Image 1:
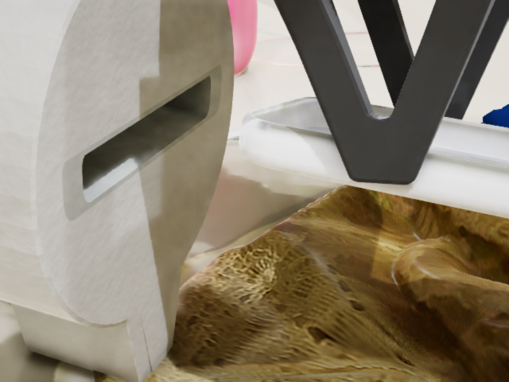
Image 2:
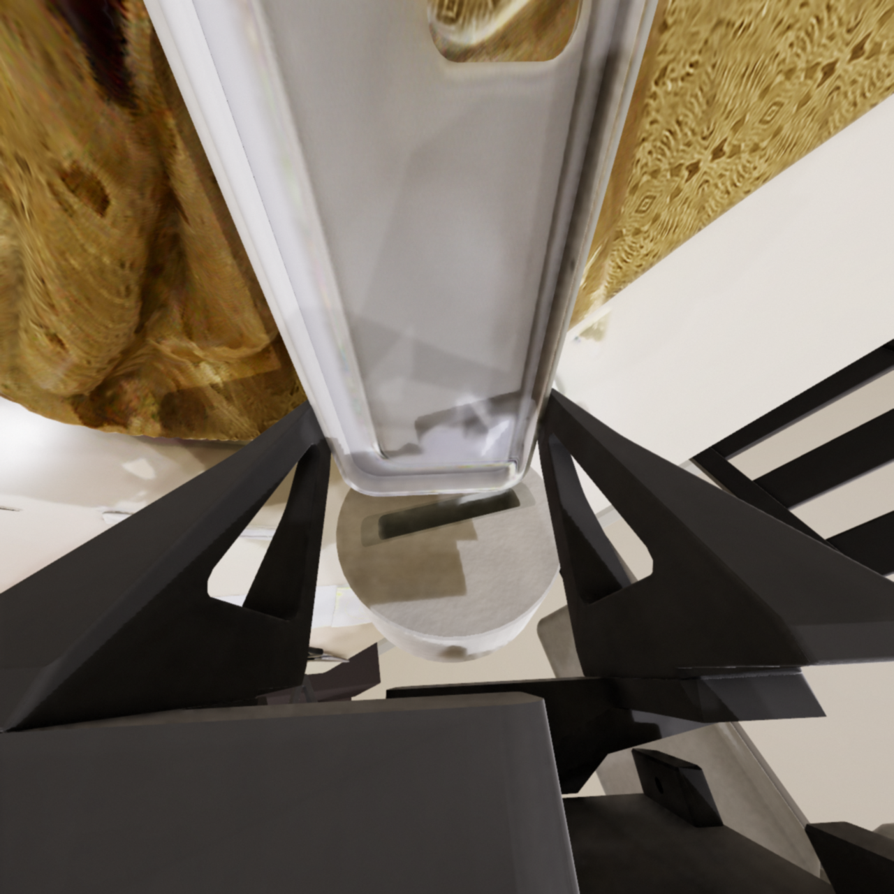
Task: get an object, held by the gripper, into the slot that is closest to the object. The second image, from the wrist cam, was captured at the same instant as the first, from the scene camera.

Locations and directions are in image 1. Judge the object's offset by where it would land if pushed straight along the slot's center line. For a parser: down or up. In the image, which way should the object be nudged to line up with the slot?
down
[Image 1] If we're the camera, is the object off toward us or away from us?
away from us
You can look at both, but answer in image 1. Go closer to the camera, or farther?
Closer.
